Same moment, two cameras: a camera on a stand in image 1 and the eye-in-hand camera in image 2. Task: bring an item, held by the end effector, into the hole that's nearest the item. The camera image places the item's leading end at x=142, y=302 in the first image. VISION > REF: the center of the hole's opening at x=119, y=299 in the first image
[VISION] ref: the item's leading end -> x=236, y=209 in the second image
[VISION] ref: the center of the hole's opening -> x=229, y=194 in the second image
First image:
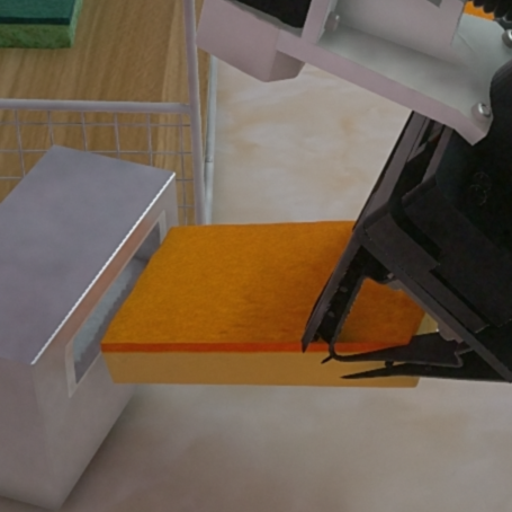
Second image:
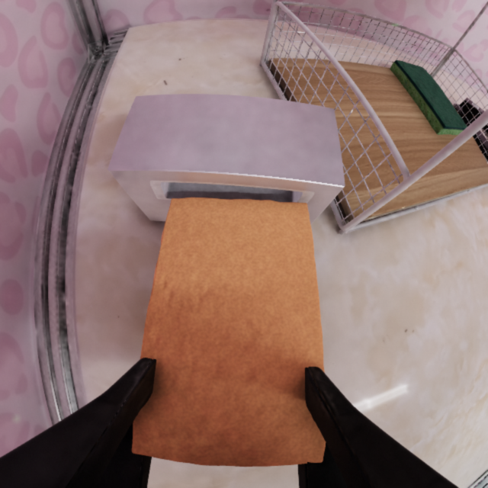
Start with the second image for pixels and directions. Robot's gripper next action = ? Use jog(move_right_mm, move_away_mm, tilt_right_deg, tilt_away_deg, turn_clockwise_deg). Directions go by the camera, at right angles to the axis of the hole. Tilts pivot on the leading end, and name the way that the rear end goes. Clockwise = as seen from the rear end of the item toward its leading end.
jog(-4.5, -2.8, -1, 16, 1)
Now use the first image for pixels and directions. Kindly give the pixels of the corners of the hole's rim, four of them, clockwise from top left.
x=158, y=220, x=162, y=262, x=76, y=384, x=70, y=341
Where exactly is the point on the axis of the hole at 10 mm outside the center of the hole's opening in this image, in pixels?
x=145, y=305
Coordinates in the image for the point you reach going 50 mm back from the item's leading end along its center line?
x=268, y=300
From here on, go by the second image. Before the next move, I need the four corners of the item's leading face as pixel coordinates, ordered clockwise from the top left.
x=168, y=195, x=307, y=202, x=299, y=223, x=174, y=217
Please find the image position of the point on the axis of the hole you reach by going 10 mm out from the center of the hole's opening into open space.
x=227, y=212
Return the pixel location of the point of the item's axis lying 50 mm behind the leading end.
x=231, y=306
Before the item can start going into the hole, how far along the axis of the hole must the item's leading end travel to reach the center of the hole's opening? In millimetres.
6.6 mm
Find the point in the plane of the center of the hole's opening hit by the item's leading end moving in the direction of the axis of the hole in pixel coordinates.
x=237, y=197
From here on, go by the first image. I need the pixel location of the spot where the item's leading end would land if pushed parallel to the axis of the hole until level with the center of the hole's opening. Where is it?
x=125, y=297
